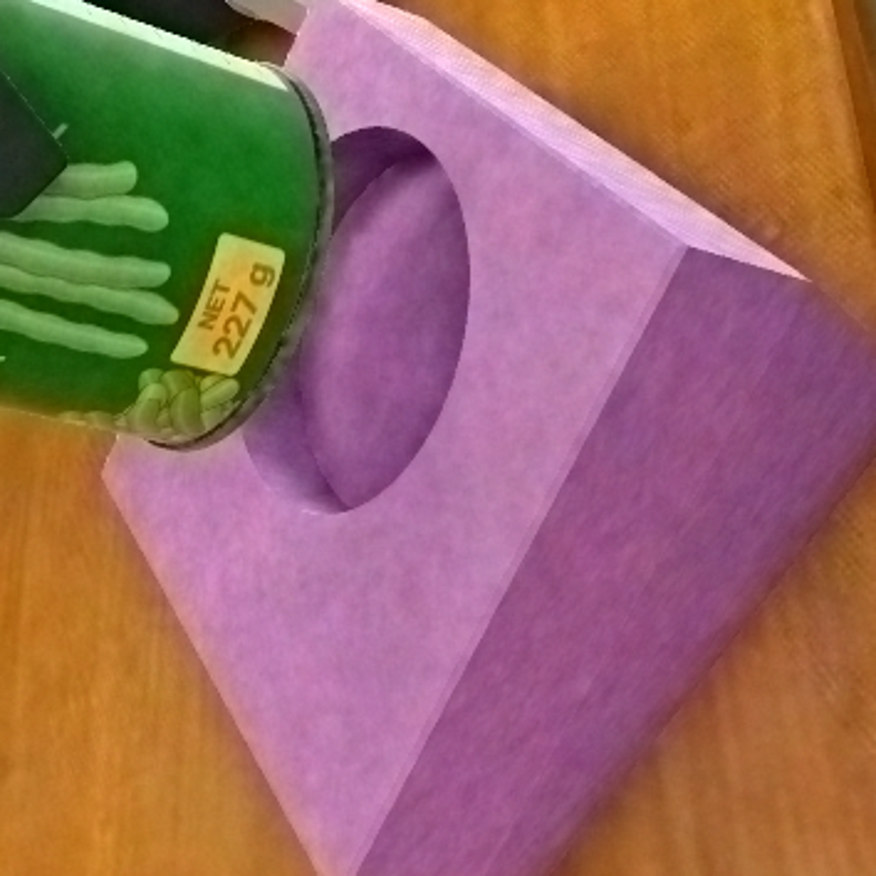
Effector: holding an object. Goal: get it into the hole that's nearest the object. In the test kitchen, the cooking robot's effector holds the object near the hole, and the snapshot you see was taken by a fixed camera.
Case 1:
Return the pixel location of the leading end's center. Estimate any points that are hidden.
[218, 254]
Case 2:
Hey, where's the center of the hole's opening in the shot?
[339, 315]
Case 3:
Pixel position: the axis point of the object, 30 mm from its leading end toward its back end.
[65, 210]
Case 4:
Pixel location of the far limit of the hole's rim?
[241, 290]
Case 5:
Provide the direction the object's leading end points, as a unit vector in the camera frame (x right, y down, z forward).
[0.84, 0.28, 0.46]
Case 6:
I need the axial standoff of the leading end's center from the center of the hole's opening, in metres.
0.0276 m
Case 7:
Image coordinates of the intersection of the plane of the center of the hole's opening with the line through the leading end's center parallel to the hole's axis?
[345, 284]
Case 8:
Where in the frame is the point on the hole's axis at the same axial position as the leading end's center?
[212, 286]
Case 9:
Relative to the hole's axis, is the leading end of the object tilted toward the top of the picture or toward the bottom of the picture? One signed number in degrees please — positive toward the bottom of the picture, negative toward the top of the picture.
2
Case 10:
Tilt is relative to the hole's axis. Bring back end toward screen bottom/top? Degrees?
Toward screen bottom, 2°
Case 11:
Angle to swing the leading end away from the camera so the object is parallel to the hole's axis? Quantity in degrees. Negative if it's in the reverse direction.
1
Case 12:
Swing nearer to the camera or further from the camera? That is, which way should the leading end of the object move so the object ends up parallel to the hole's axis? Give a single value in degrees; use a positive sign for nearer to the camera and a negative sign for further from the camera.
-1
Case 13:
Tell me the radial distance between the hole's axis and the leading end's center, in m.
0.0056 m
